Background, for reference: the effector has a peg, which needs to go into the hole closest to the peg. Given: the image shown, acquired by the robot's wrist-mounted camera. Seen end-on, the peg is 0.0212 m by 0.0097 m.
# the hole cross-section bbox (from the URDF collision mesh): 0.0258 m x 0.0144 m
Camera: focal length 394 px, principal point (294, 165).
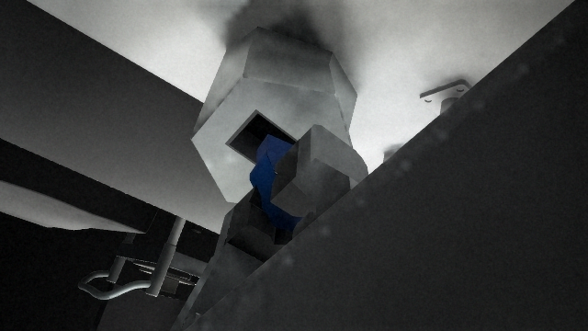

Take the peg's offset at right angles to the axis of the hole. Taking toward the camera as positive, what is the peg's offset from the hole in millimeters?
4.5 mm
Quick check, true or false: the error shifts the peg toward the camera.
True
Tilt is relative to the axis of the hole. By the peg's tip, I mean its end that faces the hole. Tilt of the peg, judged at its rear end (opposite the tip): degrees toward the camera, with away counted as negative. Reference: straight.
-7°
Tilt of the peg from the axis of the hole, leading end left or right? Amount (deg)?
3° left
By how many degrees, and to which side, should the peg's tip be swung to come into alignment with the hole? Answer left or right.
3 degrees, right
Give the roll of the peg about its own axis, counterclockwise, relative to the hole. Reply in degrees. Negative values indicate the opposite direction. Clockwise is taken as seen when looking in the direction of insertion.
10
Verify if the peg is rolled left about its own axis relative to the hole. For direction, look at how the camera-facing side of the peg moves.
Yes
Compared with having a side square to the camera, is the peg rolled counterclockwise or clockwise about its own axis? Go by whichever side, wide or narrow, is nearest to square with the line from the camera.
Clockwise
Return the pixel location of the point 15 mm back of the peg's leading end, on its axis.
(293, 190)
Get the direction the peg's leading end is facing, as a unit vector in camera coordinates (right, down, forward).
[-0.07, -0.66, 0.75]
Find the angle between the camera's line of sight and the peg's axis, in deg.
40
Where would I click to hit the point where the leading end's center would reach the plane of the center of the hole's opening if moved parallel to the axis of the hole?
(289, 140)
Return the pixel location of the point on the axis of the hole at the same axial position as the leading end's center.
(275, 166)
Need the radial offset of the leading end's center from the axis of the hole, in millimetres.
6.2
